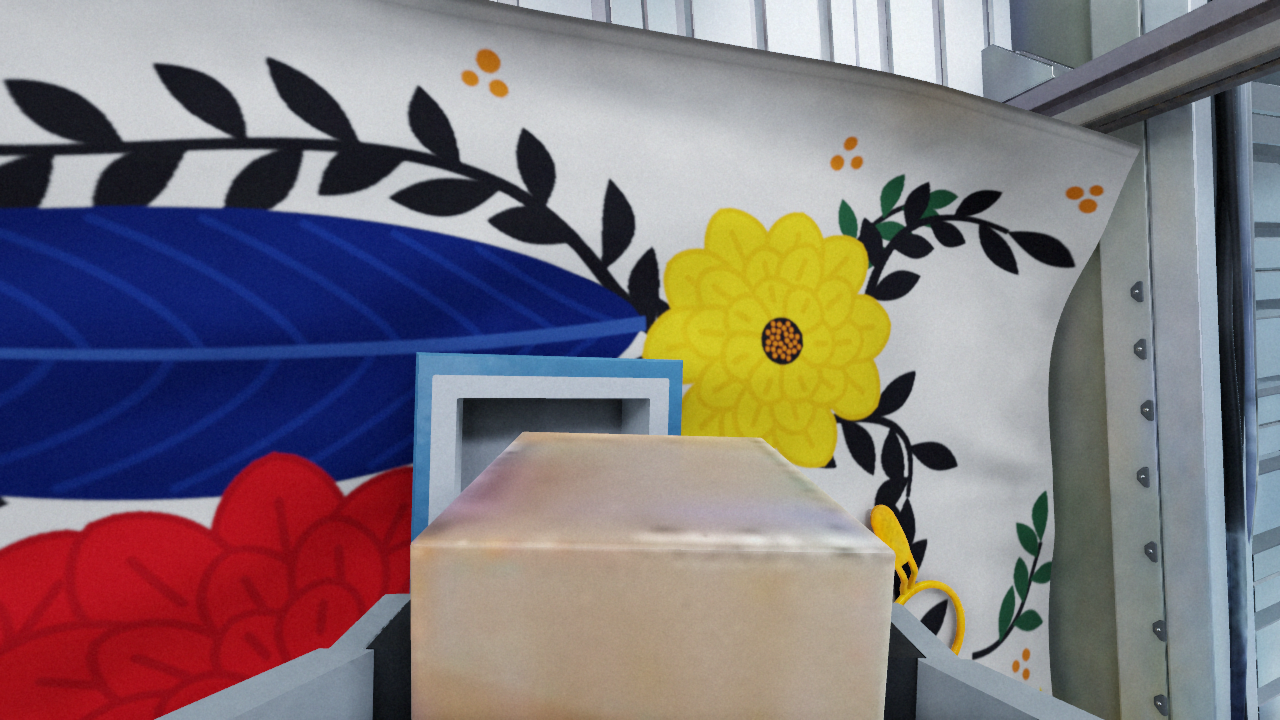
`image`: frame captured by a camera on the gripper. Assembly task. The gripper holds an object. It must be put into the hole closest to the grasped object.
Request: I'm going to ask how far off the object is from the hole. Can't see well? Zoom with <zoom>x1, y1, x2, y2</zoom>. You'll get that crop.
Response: <zoom>400, 220, 900, 720</zoom>
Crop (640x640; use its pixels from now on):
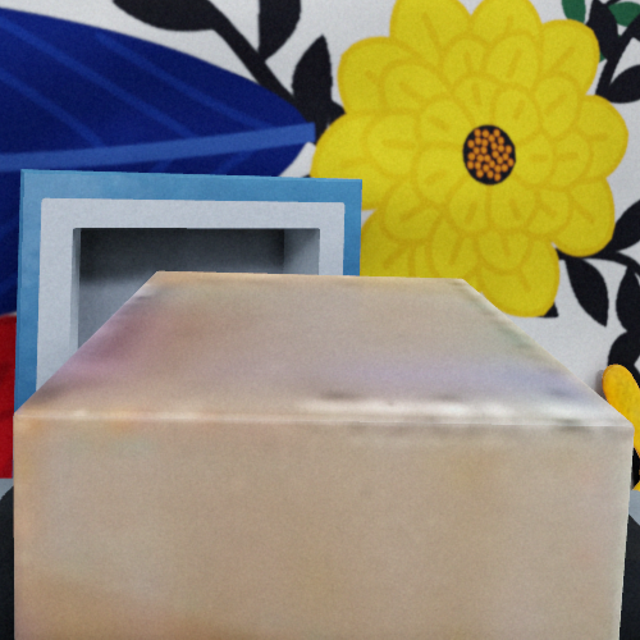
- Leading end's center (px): (306, 423)
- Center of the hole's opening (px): (200, 351)
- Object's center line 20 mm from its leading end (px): (308, 484)
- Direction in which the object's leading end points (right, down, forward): [-0.02, -0.07, 1.00]
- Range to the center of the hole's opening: 15.1 cm
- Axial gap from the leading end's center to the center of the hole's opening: 35.1 mm
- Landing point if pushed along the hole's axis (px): (263, 367)

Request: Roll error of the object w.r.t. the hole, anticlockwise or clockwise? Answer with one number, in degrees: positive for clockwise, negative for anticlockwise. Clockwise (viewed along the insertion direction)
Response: -1

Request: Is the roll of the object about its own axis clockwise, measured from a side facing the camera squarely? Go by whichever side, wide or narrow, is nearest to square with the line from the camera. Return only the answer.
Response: Yes

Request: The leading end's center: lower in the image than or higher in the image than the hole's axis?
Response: Lower

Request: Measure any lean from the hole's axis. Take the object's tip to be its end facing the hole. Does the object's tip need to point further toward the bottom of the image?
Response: Yes

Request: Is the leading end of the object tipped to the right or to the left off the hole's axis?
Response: Right
